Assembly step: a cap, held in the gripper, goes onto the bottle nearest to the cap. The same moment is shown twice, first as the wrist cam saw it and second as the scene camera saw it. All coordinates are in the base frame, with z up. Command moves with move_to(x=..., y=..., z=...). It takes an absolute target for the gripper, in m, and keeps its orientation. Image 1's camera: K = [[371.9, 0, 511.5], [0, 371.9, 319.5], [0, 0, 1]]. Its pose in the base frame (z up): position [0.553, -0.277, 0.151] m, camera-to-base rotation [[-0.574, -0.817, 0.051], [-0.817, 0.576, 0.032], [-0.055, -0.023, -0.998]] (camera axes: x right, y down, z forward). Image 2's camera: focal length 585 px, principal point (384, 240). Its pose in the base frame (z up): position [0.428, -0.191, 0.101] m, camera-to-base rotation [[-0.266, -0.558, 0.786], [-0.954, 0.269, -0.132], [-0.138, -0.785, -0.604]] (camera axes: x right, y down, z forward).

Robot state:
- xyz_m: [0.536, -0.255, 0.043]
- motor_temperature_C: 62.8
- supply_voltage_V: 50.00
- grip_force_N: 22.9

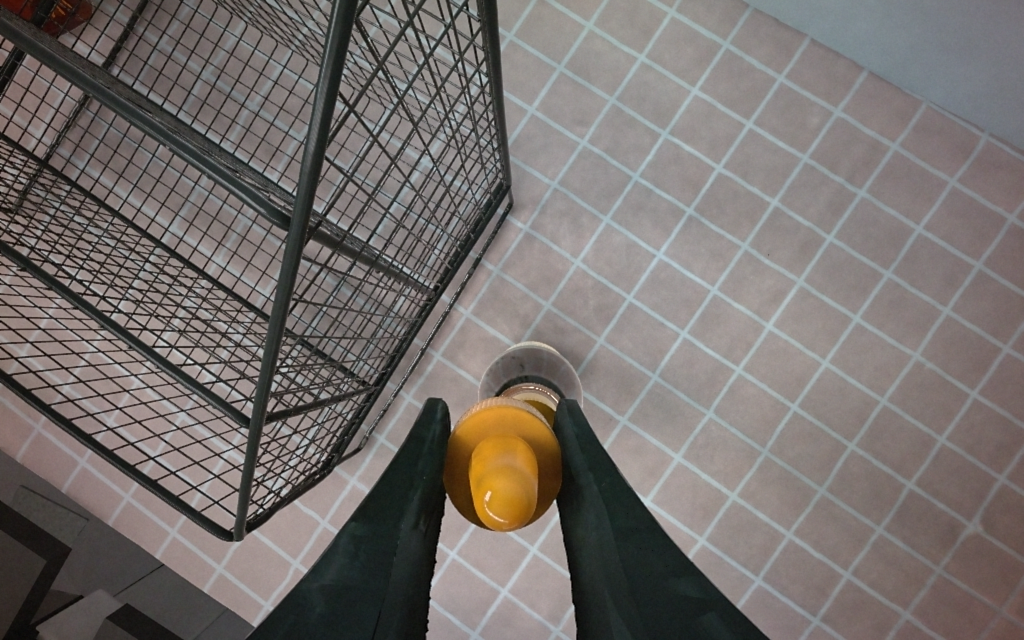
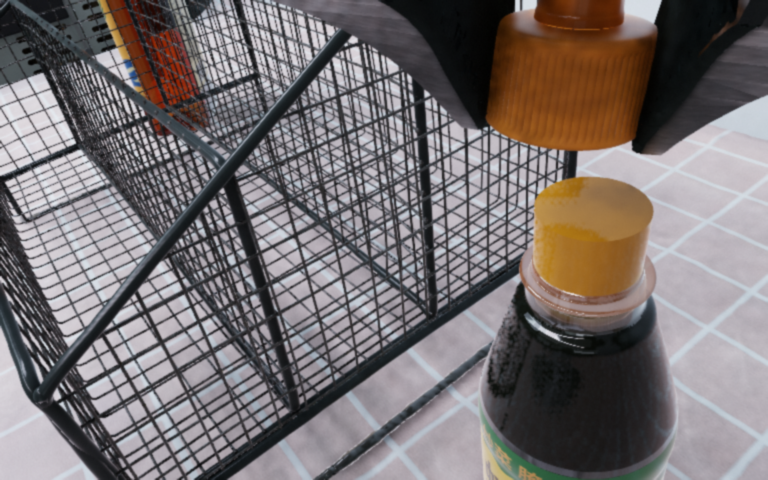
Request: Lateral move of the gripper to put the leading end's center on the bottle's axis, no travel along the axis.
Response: move_to(x=0.530, y=-0.261, z=0.043)

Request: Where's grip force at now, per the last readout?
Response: 22.9 N
